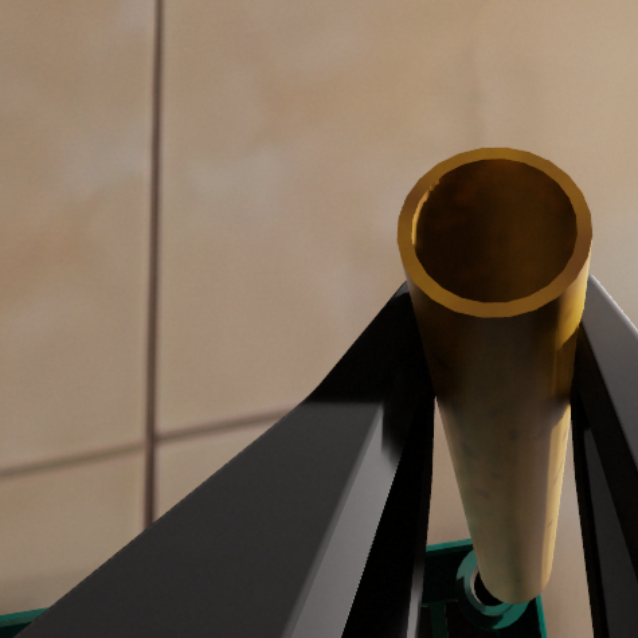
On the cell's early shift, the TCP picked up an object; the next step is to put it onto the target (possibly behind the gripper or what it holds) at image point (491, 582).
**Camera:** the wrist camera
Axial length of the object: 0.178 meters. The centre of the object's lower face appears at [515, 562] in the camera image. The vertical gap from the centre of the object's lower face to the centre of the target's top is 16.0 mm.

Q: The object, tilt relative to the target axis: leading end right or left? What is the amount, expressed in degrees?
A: 0°
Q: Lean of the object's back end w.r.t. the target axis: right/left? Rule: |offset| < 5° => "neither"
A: neither
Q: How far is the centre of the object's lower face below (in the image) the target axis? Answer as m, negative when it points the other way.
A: -0.0040
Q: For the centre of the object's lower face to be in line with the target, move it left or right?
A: Left
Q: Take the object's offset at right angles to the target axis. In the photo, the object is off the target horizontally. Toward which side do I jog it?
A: The left side
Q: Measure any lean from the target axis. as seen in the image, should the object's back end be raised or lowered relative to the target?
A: it should be lowered.
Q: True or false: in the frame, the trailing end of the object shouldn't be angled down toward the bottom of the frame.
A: False
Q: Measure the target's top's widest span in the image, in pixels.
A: 62
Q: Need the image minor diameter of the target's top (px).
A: 55
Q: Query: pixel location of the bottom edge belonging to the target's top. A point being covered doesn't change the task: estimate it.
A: [491, 614]
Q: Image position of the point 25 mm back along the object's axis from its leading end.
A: [513, 543]
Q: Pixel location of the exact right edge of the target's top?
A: [519, 582]
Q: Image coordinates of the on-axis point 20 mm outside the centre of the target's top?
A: [489, 579]
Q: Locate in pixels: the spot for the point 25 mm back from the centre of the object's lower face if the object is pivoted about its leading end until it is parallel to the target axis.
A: [514, 556]
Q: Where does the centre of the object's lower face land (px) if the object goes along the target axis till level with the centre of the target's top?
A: [515, 566]
